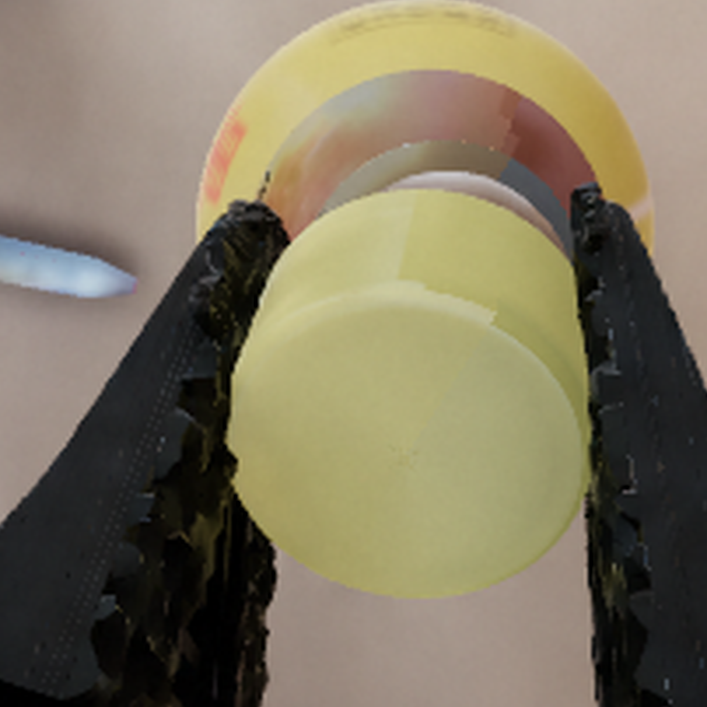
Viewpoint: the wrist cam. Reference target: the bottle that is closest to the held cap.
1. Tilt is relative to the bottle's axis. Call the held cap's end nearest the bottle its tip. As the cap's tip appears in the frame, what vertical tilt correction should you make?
Tip tilted down

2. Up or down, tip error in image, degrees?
Up 19°

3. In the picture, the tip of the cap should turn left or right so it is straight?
left

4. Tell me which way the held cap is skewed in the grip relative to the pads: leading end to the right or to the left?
right

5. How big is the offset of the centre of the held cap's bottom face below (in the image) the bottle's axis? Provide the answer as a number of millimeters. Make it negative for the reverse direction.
-1.0
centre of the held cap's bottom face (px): [427, 339]
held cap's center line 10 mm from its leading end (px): [414, 405]
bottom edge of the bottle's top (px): [451, 431]
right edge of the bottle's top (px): [571, 308]
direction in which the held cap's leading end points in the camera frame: [0.06, -0.35, 0.93]

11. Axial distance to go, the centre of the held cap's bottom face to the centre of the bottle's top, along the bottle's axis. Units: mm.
Can't tell exactly from nearly end-on: roughly 9 to 23 mm. A side view would help.
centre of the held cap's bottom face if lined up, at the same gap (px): [462, 350]
